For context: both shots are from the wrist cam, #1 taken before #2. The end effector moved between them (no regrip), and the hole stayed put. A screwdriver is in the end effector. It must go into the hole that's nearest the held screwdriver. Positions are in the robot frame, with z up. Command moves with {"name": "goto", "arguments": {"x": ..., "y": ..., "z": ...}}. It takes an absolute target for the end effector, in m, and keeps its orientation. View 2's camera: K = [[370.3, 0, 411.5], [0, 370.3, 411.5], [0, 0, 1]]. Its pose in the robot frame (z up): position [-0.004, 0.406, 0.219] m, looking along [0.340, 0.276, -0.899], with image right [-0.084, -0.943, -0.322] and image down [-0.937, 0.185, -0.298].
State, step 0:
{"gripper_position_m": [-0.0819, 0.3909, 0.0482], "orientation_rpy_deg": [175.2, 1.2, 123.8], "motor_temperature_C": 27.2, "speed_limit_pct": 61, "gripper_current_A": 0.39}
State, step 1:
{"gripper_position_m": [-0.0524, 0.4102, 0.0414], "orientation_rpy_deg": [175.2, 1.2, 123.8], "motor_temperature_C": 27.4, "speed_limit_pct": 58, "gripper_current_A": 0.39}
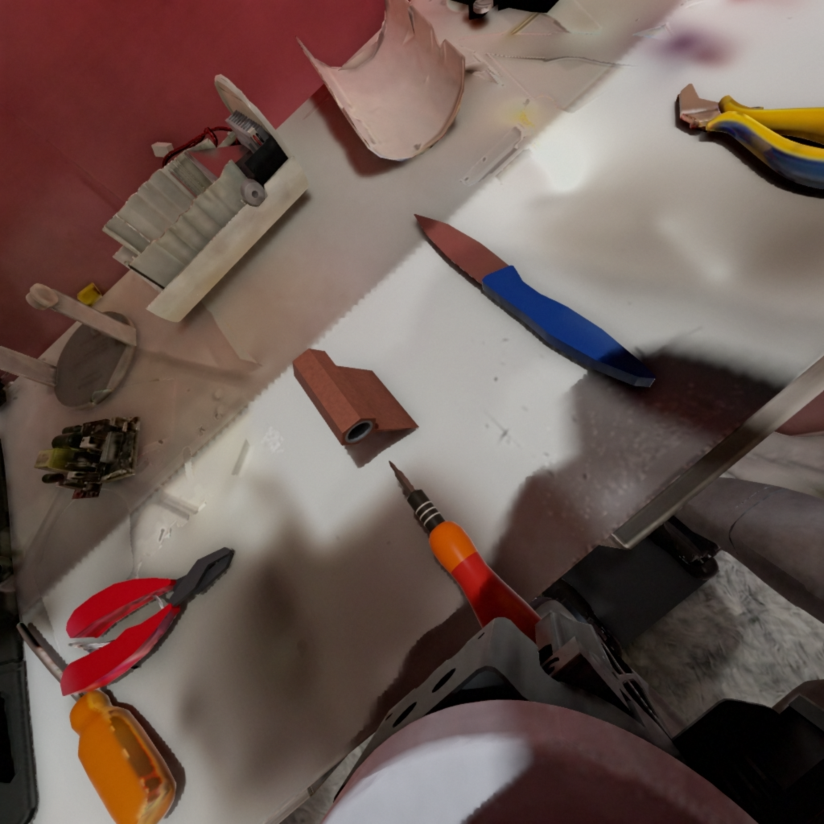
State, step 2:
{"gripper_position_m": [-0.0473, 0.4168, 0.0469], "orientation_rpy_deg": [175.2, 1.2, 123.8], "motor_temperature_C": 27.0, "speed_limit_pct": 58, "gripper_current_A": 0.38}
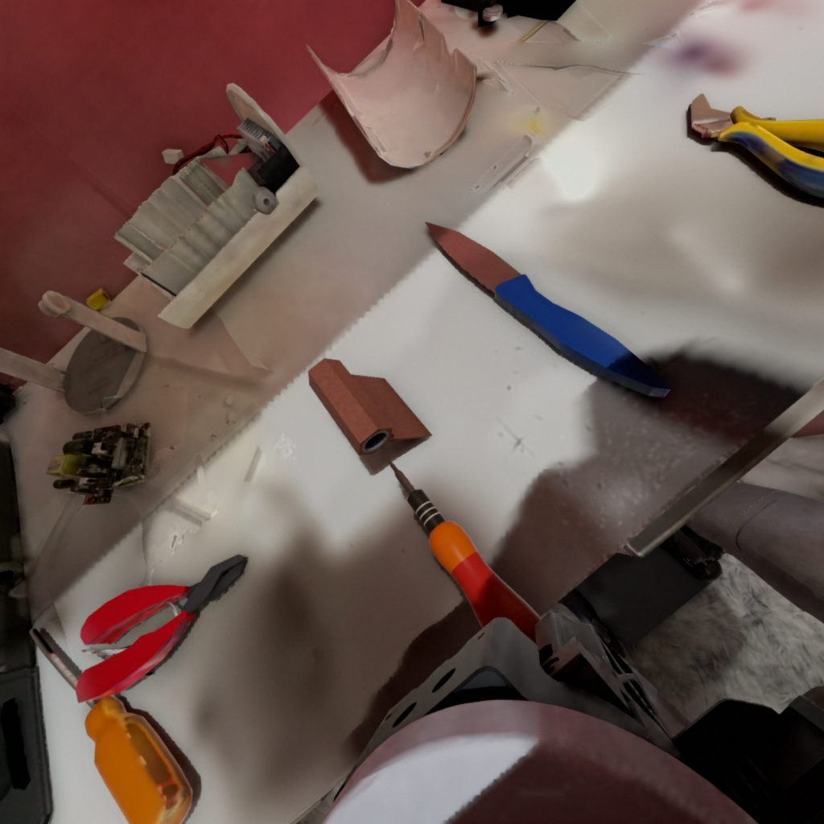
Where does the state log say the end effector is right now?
[-0.0473, 0.4168, 0.0469]

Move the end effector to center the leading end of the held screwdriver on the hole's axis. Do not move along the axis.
{"name": "goto", "arguments": {"x": -0.0471, "y": 0.4165, "z": 0.0472}}
